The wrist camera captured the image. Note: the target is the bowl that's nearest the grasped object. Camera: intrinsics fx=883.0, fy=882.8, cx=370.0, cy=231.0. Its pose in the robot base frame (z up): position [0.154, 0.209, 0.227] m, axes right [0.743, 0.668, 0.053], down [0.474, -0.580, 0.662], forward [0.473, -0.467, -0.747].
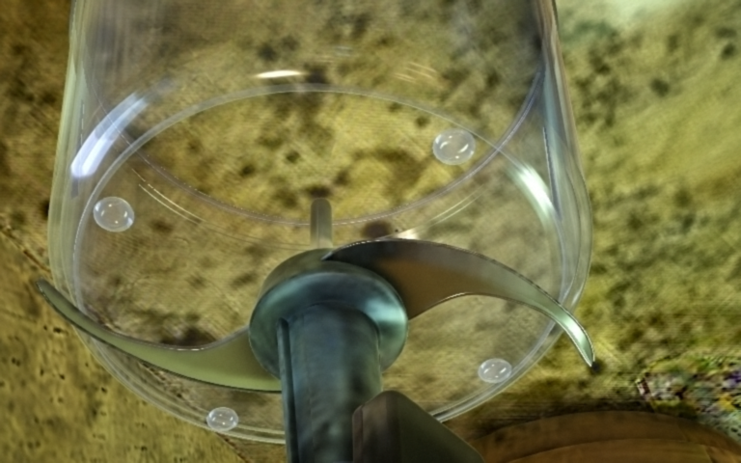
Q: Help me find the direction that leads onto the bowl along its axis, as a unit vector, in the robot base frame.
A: [0.00, 0.00, -1.00]
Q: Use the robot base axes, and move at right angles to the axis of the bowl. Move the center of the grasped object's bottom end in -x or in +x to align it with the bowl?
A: +x
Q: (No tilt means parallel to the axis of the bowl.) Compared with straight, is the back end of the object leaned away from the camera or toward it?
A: Toward the camera
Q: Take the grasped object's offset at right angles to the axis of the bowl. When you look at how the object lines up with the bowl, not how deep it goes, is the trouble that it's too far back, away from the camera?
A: No
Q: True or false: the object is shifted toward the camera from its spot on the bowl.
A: True
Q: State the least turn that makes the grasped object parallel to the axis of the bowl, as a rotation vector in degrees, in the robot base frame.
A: [8, 6, 0]
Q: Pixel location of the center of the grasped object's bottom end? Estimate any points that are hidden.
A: [327, 301]
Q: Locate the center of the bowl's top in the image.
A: [325, 300]
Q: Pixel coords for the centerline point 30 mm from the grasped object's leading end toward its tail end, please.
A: [333, 412]
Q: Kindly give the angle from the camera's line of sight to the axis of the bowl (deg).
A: 46.0°
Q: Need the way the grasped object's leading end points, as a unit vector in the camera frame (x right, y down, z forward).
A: [-0.07, -0.53, 0.85]
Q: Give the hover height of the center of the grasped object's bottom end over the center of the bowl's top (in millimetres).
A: 6.5 mm
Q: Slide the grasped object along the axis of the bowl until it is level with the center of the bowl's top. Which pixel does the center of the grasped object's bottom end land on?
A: [326, 278]
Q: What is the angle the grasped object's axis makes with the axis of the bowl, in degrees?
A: 9.6°
